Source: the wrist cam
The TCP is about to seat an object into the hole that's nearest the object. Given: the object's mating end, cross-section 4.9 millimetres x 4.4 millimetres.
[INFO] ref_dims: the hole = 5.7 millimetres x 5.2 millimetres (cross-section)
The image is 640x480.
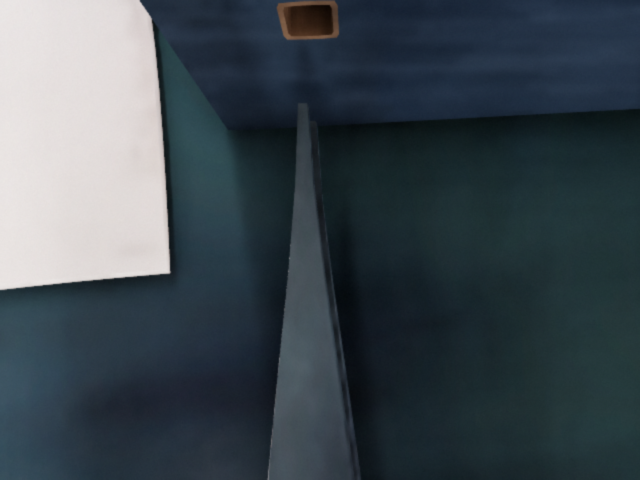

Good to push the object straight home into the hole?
Not yet. Tilt the object's tail end 5° to the far side, pivoting on its leading end. Turn it 9° clockwise, as seen from its tail end. Then slide it straight in.

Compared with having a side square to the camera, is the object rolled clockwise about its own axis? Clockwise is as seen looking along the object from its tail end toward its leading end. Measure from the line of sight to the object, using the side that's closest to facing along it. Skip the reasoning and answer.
no
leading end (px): x=308, y=113
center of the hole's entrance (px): x=309, y=21
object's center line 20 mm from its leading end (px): x=311, y=298
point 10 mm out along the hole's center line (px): x=311, y=106
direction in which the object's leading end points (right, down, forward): [-0.02, -0.97, 0.24]
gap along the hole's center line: 10.7 mm
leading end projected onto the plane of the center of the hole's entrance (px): x=305, y=22
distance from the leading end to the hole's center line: 0.5 mm
